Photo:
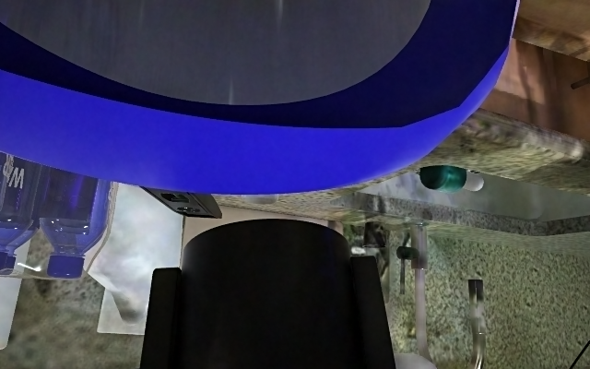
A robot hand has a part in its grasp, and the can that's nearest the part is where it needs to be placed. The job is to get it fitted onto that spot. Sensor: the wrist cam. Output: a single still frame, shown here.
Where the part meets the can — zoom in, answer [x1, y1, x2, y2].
[160, 139, 390, 369]
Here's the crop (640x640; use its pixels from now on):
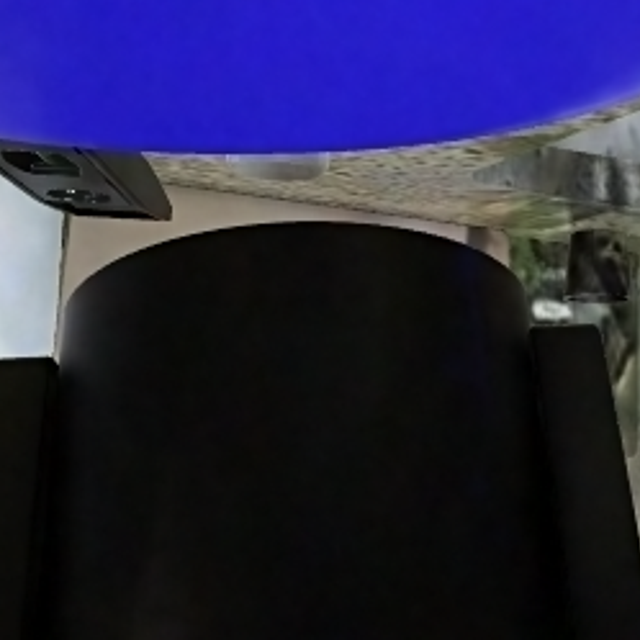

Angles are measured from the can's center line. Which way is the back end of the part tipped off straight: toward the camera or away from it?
The back end is tipped toward the camera.

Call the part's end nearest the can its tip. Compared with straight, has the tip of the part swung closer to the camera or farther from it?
farther

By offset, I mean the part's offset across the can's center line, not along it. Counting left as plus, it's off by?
-3.7 mm

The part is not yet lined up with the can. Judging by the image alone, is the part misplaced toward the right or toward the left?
Toward the right
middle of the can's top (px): (276, 172)
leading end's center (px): (298, 322)
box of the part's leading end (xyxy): [63, 219, 527, 396]
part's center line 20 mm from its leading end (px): (303, 504)
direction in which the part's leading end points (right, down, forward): [-0.06, -0.85, 0.52]
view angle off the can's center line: 77 deg
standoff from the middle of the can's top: 17.2 mm
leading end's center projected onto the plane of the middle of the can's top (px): (308, 174)
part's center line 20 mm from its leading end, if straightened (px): (285, 509)
